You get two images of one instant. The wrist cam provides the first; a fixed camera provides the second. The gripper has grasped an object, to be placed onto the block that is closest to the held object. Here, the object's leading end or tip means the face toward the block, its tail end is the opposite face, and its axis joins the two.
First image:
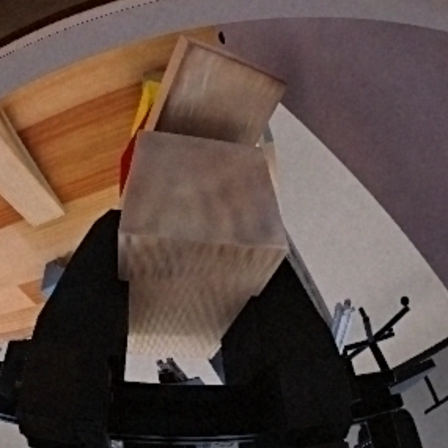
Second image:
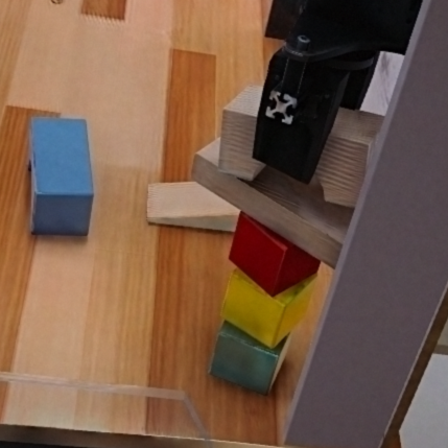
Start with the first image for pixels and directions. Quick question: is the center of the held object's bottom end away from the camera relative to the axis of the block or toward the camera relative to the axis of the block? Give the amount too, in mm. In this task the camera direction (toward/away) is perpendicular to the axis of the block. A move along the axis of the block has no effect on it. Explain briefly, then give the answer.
The first image: leading end at (181, 225), block at (176, 205)
The second image: leading end at (299, 176), block at (299, 190)
Let g be the gap along the axis, d the offset away from the first image's camera, and s the offset to the right in the first image
s ≈ 0.3 mm
In the first image it looks 5.8 mm out along the axis: 0.62 g + 0.78 d = 5.8
In the second image it looks 5.3 mm out along the axis: 0.79 g - 0.06 d - 0.62 s = 5.3
Solving: g = 7.1 mm, d = 1.8 mm
Final answer: 1.8 mm away
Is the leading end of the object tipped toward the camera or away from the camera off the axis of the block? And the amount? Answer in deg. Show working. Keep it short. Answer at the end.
If it were straight, the object would be seen about 42° from end-on
It's seen about 50° from end-on
Its tail end leans 50 - 42 = 8° away from the camera, so its leading end points toward the camera
Final answer: 8° toward
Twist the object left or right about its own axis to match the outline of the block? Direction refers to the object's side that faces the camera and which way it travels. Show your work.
Across its leading end, its midline runs from (132, 219) to (230, 230)
Matched to the block, that would run from (133, 212) to (226, 236)
So it's rolled about 13° left
Final answer: right
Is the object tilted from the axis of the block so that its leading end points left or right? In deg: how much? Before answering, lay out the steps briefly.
Leading end at (181, 225)
20 mm back along its center line: (181, 286)
If it were straight, that would be at (193, 279)
The difference has a component of 14.3 px left
At about 4.07 px/mm, that's 14.3 / 4.07 = 3.5 mm
Its tail end leans asin(3.5 / 20) = 10° that way, so its leading end points right
Final answer: 10° right
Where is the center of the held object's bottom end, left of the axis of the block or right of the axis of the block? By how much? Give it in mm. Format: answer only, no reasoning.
0.3 mm right
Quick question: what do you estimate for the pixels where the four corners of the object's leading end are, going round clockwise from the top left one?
(138, 127), (263, 145), (208, 282), (129, 275)
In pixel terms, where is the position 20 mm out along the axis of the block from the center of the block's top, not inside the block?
(186, 253)
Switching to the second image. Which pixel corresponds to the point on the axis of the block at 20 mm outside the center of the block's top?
(310, 152)
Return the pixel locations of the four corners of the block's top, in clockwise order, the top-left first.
(193, 152), (234, 125), (408, 229), (372, 262)
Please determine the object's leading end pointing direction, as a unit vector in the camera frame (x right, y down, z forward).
[-0.08, 0.87, 0.49]
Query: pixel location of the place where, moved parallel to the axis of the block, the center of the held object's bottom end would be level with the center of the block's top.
(295, 189)
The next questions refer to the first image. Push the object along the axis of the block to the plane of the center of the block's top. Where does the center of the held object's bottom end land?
(178, 209)
